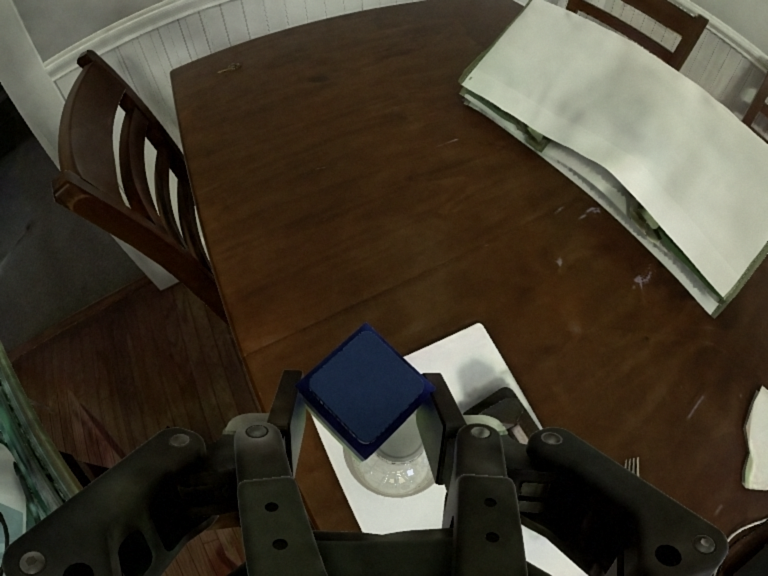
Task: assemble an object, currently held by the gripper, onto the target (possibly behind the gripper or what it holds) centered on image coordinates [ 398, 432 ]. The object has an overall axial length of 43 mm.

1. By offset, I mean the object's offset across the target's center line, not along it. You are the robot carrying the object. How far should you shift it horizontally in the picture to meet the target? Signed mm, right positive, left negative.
+16.0 mm
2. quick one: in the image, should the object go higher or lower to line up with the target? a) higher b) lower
b
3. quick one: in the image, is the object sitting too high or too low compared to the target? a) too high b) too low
a
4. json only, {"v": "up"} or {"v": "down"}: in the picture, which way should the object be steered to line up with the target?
{"v": "down"}
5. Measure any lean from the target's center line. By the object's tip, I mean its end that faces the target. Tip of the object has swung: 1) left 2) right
1
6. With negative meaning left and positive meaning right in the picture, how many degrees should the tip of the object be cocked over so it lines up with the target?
7°
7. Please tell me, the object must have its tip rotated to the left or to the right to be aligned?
To the right.
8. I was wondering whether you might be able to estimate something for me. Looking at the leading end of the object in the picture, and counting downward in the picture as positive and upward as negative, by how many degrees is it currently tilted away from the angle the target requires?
-2°
